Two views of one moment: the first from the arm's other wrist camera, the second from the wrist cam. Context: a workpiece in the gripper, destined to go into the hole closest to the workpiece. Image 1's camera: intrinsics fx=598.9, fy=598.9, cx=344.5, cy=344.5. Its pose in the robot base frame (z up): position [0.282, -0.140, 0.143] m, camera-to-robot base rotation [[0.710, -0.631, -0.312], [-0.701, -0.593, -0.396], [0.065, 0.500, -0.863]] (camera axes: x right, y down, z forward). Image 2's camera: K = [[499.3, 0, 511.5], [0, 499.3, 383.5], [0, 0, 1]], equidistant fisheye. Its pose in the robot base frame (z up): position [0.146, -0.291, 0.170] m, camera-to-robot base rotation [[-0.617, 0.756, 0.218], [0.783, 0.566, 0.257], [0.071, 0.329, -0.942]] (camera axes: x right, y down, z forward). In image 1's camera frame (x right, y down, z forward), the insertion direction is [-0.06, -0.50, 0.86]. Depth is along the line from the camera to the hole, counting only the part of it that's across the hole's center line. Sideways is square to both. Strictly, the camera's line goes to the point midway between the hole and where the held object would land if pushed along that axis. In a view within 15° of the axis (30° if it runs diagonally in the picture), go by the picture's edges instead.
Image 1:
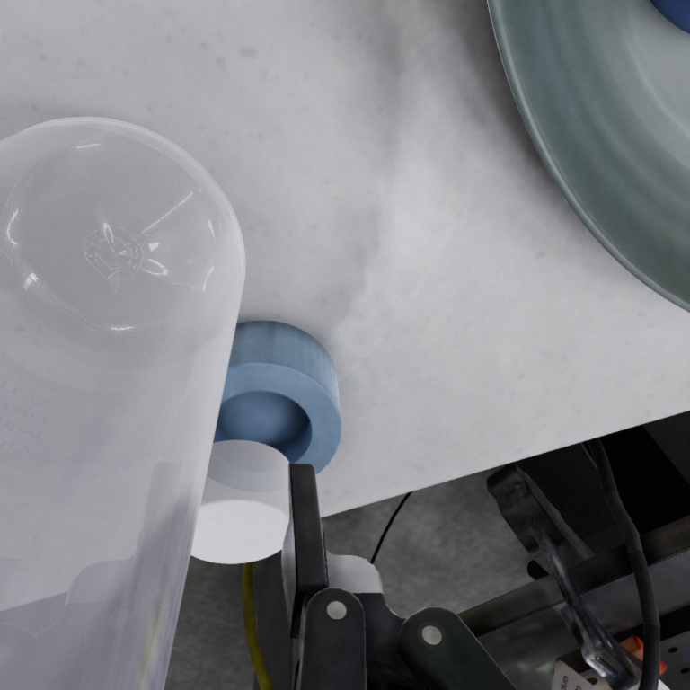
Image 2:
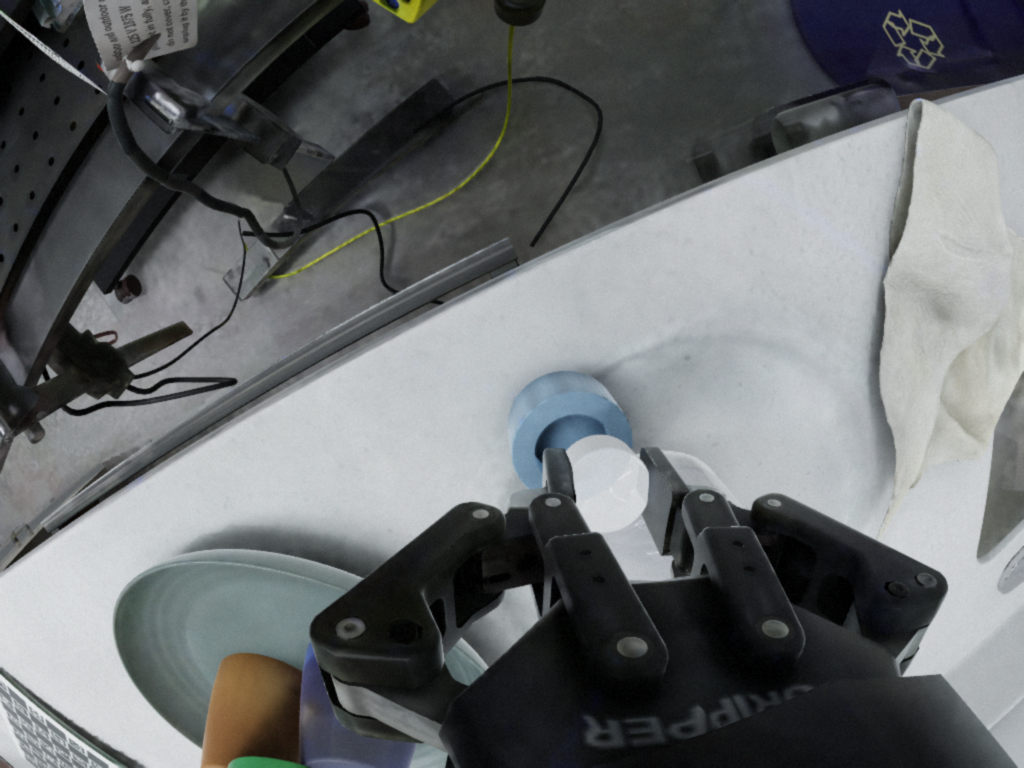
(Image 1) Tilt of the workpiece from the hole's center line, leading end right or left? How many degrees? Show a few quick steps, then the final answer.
Leading end at [236, 475]
10 mm back along its center line: [235, 507]
If it were straight, that would be at [233, 502]
The difference has a component of 2.8 px right
At about 3.99 px/mm, that's 2.8 / 3.99 = 0.7 mm
Its back end leans asin(0.7 / 10) = 4° that way, so its leading end points left
So: 4 degrees left
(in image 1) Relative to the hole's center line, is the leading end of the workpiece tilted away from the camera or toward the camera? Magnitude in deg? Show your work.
If it were straight, the workpiece would be seen about 42° from end-on
It's seen about 54° from end-on
Its back end leans 54 - 42 = 12° away from the camera, so its leading end points toward the camera
So: 12 degrees toward
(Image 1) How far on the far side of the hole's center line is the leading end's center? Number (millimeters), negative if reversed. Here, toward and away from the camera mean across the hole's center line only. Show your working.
Image 1: leading end at [236, 475], hole at [260, 433]
Image 2: leading end at [598, 475], hole at [573, 450]
Let g be the gap along the axis, d the offset away from image 1's camera, and s the offset to the right in image 1
s ≈ -5.3 mm
In image 1 it looks 11.5 mm out along the axis: 0.62 g + 0.78 d + 0.02 s = 11.5
In image 2 it looks 11.4 mm out along the axis: 0.49 g - 0.79 d - 0.37 s = 11.4
Solving: g = 19.0 mm, d = -0.2 mm
So: -0.2
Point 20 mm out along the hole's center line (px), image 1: [256, 480]
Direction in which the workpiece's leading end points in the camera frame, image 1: [-0.10, -0.67, 0.73]
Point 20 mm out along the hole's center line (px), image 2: [584, 476]
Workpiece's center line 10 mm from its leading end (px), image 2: [603, 484]
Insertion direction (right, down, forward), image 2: [-0.07, -0.33, 0.94]
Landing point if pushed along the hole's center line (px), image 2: [587, 451]
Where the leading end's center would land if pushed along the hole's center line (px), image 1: [242, 430]
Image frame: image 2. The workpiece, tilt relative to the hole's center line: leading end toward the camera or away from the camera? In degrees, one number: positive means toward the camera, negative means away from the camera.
-12
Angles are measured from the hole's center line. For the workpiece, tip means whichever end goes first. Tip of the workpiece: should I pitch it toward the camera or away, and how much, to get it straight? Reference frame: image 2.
Toward, 12°
